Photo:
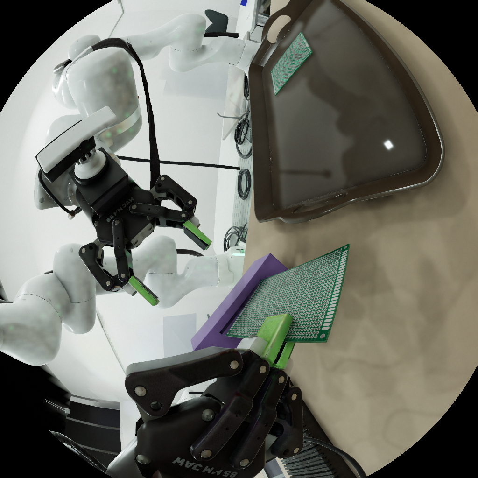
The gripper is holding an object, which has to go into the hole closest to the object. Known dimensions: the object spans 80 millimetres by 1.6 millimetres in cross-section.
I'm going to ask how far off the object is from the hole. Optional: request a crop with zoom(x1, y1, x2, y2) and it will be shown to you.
zoom(220, 210, 390, 380)
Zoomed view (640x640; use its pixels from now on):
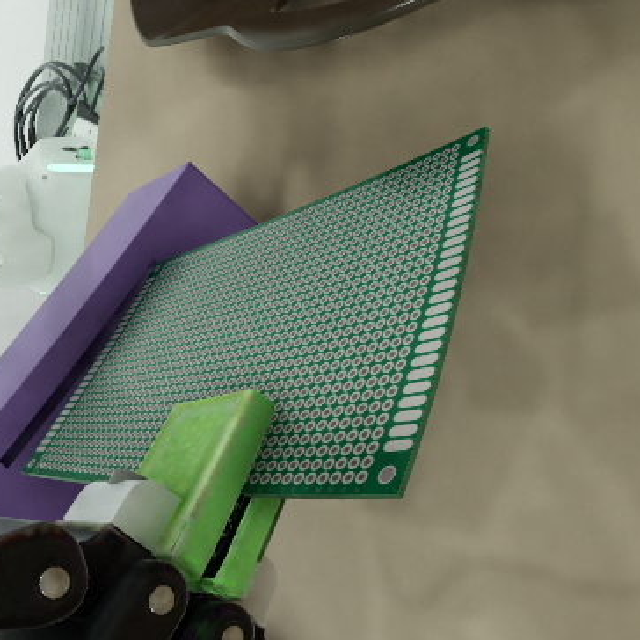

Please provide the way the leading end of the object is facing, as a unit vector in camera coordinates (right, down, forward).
[-0.48, 0.39, 0.79]

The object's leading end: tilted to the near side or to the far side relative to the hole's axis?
near side

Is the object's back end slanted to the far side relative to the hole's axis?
yes

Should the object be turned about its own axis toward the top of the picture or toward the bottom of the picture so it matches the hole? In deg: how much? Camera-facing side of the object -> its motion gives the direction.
0.2° down

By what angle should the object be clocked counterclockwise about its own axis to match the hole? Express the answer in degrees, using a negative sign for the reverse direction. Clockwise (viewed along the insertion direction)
+0.2

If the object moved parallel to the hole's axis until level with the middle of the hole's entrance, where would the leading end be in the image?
[83, 361]

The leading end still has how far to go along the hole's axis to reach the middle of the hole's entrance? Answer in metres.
0.0115 m

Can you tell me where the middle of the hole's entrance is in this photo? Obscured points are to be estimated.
[83, 361]

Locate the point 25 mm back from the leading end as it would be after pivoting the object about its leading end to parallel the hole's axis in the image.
[128, 365]

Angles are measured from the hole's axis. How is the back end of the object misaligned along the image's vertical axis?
Tilted up

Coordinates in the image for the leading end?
[96, 362]

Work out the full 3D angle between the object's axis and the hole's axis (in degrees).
13.1
